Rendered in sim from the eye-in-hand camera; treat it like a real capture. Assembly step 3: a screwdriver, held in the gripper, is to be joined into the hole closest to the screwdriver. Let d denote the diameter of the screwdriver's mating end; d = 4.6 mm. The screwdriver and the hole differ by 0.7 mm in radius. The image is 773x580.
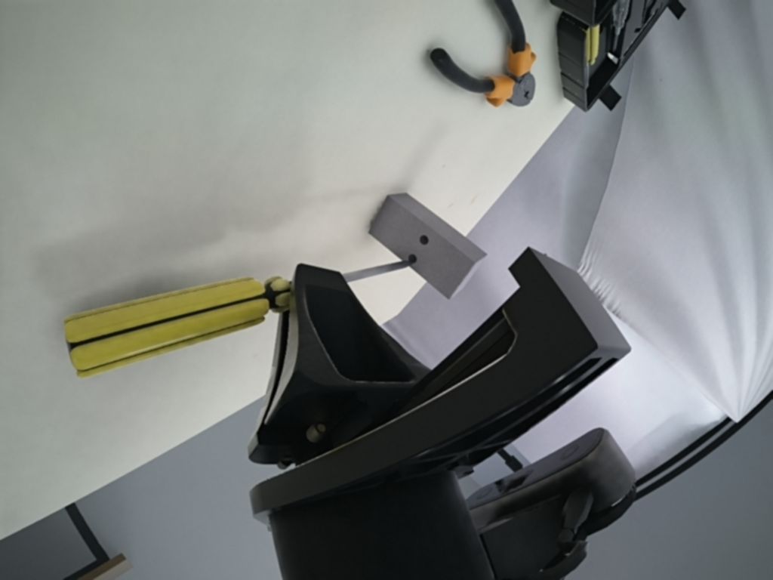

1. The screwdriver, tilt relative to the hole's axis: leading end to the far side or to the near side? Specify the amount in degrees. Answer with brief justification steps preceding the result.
Leading end at x=412, y=262
50 mm back along its center line: x=357, y=275
If it were straight, that would be at x=363, y=285
The difference has a component of 1.3 px to the far side
At about 1.55 px/mm, that's 1.3 / 1.55 = 0.8 mm
Its rear end leans asin(0.8 / 50) = 1° that way, so its leading end points to the near side
So: Near side, 1 degree
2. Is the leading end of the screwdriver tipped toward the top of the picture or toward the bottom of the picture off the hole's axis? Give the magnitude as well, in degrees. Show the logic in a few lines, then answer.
Leading end at x=412, y=262
50 mm back along its center line: x=357, y=275
If it were straight, that would be at x=363, y=285
The difference has a component of 12.1 px toward the top of the picture
At about 2.05 px/mm, that's 12.1 / 2.05 = 5.9 mm
Its rear end leans asin(5.9 / 50) = 7° that way, so its leading end points toward the bottom of the picture
So: Down, 7 degrees
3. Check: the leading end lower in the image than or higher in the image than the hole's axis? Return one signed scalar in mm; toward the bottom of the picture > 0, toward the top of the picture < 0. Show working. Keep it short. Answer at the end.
Leading end at x=412, y=262, hole at x=412, y=258
Gap along the axis ≈ 1.7 mm
Pushed straight in, it lands at x=413, y=261
Its miss has a component of 3.2 px toward the bottom of the picture
Scale that way ≈ 1.64 px/mm
Offset = 3.2 / 1.64 = 2.0 mm
So: +2.0
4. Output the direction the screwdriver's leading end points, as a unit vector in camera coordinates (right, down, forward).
[0.59, -0.19, 0.78]
